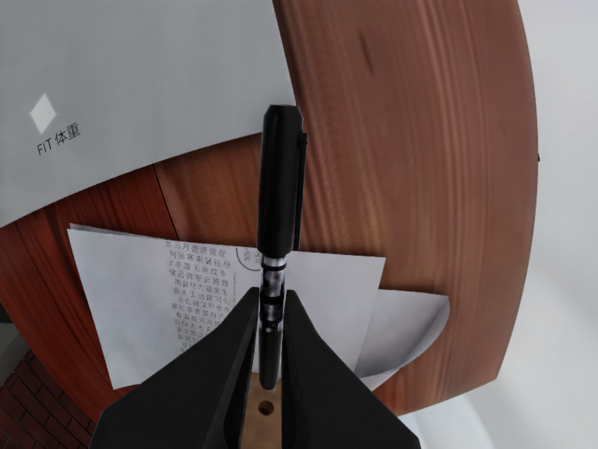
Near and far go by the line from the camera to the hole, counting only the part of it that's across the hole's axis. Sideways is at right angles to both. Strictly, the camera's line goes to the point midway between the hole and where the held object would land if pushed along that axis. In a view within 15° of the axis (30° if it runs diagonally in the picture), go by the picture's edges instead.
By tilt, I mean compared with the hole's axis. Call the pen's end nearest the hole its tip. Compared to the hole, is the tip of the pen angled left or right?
Right.
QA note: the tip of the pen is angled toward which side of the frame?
Right
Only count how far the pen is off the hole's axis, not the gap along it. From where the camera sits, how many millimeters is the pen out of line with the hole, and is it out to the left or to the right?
2.1 mm, to the left
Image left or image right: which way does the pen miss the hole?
Image left
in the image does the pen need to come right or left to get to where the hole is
right
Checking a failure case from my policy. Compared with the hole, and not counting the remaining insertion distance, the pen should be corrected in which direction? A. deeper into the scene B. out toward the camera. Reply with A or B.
A
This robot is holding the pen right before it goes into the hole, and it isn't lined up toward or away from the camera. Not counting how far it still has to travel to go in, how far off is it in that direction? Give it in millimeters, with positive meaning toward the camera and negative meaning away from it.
+1.5 mm
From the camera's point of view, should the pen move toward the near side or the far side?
Toward the far side.
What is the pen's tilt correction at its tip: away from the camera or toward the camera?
The tip needs 9° away from the camera.
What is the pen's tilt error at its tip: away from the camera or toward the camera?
The tip is off by 9° toward the camera.
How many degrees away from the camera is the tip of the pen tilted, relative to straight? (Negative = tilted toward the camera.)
-9°
